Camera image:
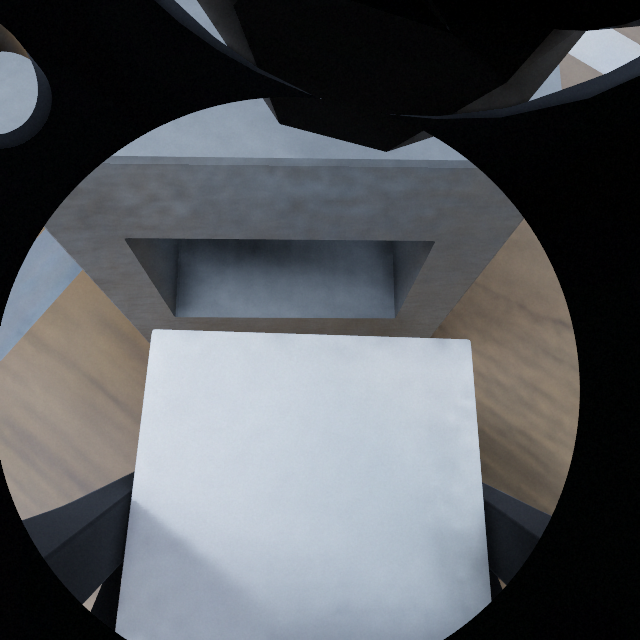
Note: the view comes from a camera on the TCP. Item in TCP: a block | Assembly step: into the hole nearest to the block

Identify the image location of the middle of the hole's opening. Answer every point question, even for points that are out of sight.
(283, 285)
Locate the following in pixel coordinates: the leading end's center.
(307, 381)
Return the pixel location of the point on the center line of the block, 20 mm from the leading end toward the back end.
(305, 483)
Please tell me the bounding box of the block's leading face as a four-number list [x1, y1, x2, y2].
[151, 325, 471, 421]
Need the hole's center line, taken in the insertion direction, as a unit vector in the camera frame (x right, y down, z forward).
[0.00, -0.97, 0.26]
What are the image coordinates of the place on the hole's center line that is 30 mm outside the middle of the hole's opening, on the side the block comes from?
(281, 422)
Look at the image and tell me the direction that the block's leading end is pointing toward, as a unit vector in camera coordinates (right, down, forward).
[0.01, -0.91, 0.41]
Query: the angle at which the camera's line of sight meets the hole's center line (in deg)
72
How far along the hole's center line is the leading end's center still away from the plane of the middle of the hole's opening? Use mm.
23.0 mm
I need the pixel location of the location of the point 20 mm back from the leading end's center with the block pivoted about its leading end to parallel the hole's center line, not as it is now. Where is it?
(307, 485)
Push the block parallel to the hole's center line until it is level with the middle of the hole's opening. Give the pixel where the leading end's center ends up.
(308, 272)
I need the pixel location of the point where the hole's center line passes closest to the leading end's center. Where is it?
(282, 389)
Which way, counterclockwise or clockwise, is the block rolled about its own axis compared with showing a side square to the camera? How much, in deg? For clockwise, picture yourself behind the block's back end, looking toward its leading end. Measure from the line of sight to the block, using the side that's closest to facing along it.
1° clockwise
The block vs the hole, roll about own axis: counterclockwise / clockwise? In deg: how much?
1° clockwise
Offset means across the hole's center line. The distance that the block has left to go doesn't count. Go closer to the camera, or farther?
Farther.
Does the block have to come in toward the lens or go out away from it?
out
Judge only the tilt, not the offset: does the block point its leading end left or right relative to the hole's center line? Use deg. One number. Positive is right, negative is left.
1
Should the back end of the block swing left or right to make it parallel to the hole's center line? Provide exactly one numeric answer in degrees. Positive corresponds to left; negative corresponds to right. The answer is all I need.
-1
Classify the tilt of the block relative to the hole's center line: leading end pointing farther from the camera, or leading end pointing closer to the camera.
farther
